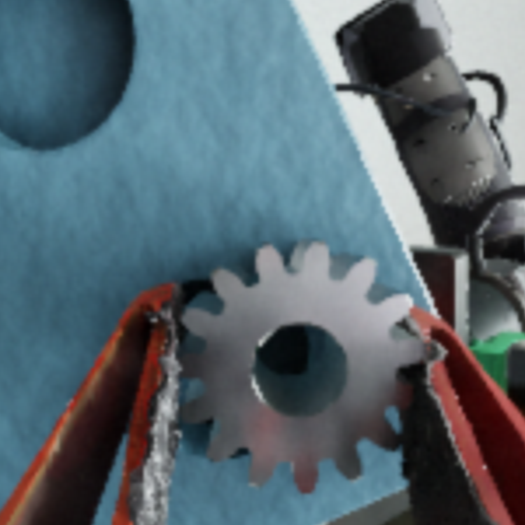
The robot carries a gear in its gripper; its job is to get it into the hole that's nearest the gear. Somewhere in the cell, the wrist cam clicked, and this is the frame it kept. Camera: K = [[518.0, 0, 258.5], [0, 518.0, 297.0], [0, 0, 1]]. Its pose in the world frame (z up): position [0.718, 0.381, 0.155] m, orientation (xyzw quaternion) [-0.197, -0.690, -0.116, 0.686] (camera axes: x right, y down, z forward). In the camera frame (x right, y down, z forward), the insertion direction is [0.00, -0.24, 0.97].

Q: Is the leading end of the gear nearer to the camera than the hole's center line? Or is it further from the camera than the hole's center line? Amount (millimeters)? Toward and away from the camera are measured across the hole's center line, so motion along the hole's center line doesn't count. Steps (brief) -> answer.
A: Leading end at [289, 340], hole at [218, 372]
Gap along the axis ≈ 3.6 mm
Pushed straight in, it lands at [288, 334]
Its miss has a component of 40.4 px nearer to the camera
Scale that way ≈ 4.31 px/mm
Offset = 40.4 / 4.31 = 9.4 mm
=> 9.4 mm nearer
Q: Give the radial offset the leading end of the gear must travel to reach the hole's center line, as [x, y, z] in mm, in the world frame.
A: [1.4, 6.8, -16.3]
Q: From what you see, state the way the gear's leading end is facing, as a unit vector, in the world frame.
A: [-0.95, 0.32, -0.02]
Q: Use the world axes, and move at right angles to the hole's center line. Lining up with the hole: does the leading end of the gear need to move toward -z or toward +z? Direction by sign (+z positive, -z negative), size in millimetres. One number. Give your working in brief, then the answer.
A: Move to the right ≈ -15.1 mm, along [0.03, 0.15, 0.99]
Move further from the camera ≈ 9.4 mm, along [0.20, 0.97, -0.15]
z: -15.1 × 0.99 + 9.4 × -0.15 = -16.4 mm
=> -16.4
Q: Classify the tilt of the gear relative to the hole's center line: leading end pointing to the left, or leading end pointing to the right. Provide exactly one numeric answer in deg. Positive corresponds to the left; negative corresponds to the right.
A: 0
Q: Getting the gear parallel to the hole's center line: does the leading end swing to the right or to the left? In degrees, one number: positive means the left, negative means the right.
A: 0
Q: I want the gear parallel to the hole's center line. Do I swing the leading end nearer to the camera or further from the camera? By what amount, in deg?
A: 7° nearer
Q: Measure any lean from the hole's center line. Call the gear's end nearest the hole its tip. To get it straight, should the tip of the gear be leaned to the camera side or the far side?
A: Lean it 7° to the camera side.
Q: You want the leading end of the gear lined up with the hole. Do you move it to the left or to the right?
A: left
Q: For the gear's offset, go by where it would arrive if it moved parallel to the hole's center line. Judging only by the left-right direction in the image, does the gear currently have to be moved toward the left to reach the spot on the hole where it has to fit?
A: Yes
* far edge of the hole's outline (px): [216, 459]
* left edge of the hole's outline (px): [120, 368]
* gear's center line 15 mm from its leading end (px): [294, 356]
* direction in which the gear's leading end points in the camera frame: [-0.01, -0.11, 0.99]
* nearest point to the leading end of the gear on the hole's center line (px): [217, 378]
